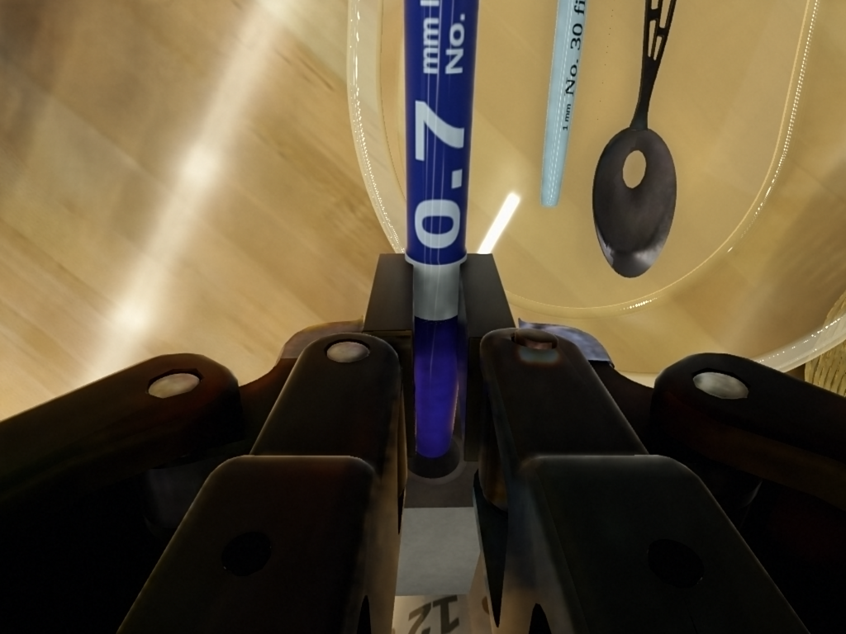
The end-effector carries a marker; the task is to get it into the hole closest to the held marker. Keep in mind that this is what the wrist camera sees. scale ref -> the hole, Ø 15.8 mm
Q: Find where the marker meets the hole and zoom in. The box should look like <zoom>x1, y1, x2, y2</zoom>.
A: <zoom>330, 290, 540, 500</zoom>
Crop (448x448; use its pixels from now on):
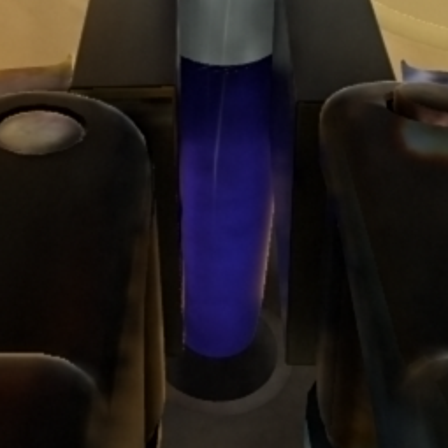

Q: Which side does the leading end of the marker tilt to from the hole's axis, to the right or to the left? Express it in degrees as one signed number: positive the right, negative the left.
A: 4

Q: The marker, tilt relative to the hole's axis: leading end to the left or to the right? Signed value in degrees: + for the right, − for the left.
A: 4

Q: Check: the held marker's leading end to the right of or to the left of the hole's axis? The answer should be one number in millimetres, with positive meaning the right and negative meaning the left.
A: 0.1

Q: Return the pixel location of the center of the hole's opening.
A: (214, 347)

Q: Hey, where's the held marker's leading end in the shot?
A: (217, 325)

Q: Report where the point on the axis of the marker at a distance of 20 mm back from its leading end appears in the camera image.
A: (220, 207)

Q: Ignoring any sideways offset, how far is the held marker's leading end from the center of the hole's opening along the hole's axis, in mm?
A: 3.2 mm

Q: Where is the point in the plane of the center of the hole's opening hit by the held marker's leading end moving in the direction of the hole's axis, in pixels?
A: (215, 342)
